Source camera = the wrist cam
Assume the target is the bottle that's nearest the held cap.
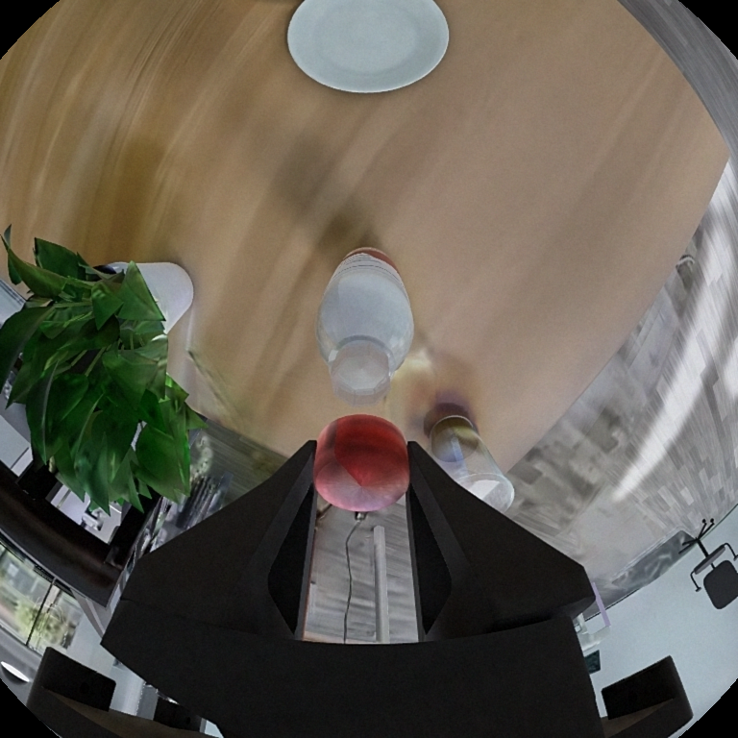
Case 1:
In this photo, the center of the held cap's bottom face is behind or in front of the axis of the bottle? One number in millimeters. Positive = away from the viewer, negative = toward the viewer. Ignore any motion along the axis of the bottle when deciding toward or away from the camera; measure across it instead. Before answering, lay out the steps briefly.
Leading end at [362, 449], bottle at [360, 382]
Gap along the axis ≈ 34.6 mm
Pushed straight on, it lands at [363, 396]
Its miss has a component of 13.5 px away from the viewer
Scale that way ≈ 1.94 px/mm
Offset = 13.5 / 1.94 = 7.0 mm
Final answer: 7.0

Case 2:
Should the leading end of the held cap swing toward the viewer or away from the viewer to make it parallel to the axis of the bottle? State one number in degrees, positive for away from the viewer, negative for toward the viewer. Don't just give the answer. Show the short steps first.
Leading end at [362, 449]
10 mm back along its center line: [362, 470]
If it were straight, that would be at [361, 468]
The difference has a component of 1.2 px away from the viewer
At about 2.06 px/mm, that's 1.2 / 2.06 = 0.6 mm
Its tail end leans asin(0.6 / 10) = 3° that way, so its leading end points toward the viewer
Final answer: 3
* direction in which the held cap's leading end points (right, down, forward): [-0.01, -0.53, 0.85]
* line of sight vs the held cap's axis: 46 deg
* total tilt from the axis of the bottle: 4 deg
